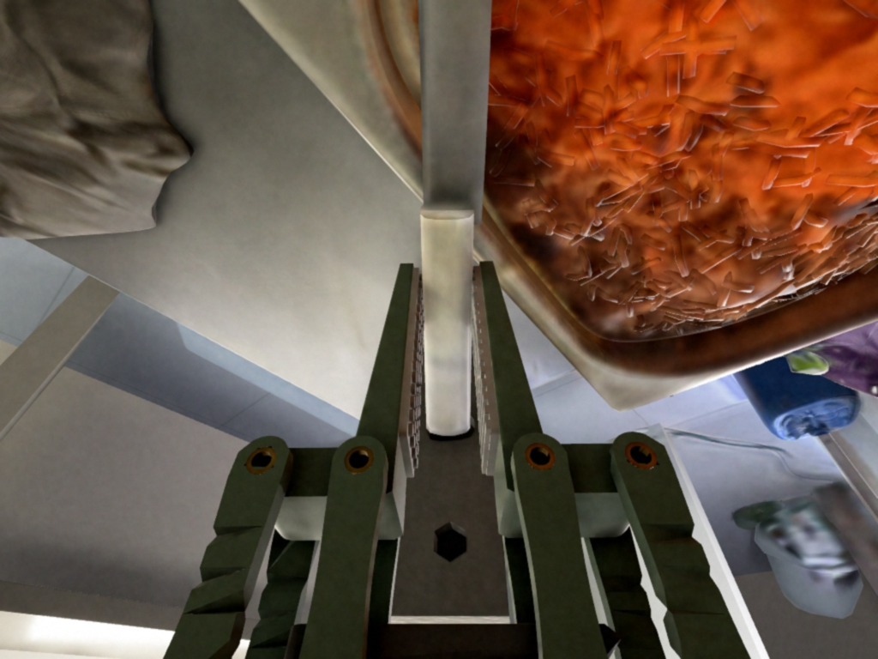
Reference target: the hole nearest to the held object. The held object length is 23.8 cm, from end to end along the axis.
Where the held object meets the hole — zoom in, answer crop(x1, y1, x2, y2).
crop(340, 310, 540, 510)
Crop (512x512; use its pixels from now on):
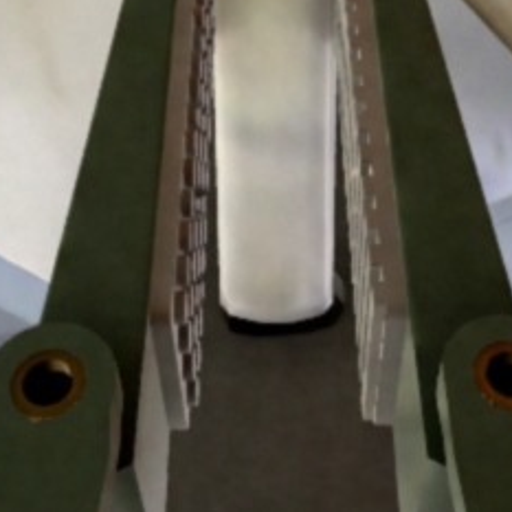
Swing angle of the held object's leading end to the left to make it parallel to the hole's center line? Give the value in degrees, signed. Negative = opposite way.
-7
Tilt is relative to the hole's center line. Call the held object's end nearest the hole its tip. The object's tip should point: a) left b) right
b
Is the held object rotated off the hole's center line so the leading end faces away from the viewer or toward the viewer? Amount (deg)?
toward, 2°
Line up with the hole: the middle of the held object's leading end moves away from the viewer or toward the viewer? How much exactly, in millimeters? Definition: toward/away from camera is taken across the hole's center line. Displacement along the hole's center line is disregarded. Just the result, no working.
away, 7.8 mm
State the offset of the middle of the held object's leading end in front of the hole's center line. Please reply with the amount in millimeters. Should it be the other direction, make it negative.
7.8
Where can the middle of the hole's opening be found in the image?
(282, 299)
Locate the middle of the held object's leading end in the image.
(276, 307)
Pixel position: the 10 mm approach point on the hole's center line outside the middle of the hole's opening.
(276, 274)
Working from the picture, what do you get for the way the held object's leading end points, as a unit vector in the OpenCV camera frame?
[0.02, 0.74, 0.67]
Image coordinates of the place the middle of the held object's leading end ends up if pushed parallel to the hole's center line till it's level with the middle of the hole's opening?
(282, 333)
